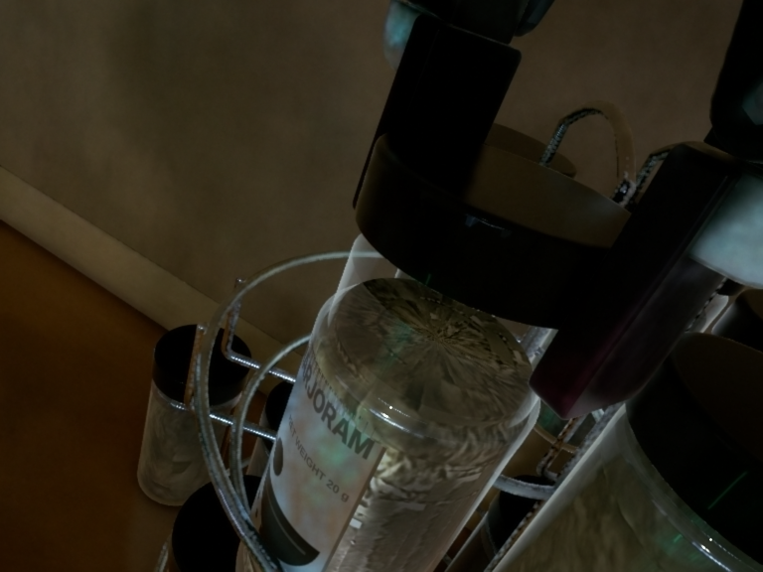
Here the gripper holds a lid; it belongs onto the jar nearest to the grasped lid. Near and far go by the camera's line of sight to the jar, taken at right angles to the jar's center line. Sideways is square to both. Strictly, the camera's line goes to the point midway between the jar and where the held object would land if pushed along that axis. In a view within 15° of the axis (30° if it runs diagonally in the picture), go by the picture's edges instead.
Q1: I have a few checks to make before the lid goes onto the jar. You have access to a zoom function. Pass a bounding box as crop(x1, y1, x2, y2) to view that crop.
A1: crop(250, 142, 680, 572)
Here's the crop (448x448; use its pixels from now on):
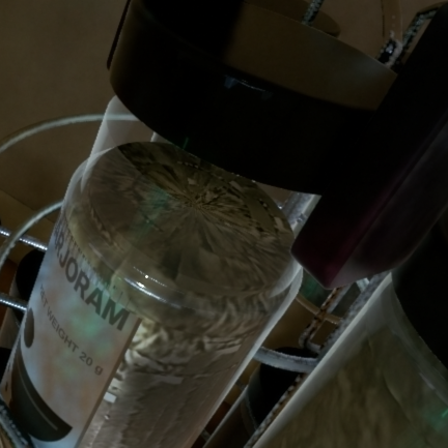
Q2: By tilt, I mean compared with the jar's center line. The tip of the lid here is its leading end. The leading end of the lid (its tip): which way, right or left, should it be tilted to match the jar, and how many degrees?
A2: Left, 3.0°
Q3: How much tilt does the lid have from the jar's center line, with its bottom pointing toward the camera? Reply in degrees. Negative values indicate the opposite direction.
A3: 2.2
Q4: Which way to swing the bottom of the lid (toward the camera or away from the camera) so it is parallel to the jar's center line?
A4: away
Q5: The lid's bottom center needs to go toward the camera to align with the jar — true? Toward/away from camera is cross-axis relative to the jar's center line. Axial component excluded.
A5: yes
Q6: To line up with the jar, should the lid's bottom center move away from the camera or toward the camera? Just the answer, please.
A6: toward
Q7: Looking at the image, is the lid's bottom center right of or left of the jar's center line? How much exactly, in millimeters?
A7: 0 mm
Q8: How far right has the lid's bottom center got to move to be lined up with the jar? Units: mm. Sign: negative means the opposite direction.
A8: 0
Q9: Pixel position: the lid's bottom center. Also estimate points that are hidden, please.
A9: (244, 112)
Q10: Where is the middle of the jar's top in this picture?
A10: (195, 204)
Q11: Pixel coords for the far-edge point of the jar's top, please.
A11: (218, 159)
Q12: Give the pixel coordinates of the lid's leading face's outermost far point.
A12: (262, 76)
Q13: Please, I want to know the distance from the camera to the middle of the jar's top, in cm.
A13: 9.8 cm
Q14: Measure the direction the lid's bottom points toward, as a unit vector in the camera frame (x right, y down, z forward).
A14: [-0.29, 0.84, 0.46]
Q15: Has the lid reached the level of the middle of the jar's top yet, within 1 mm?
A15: no
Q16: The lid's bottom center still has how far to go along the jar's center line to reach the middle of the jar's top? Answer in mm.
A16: 18 mm
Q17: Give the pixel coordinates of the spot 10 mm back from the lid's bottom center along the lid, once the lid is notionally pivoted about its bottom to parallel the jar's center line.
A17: (272, 57)
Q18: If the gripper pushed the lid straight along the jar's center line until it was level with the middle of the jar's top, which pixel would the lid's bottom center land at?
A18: (202, 196)
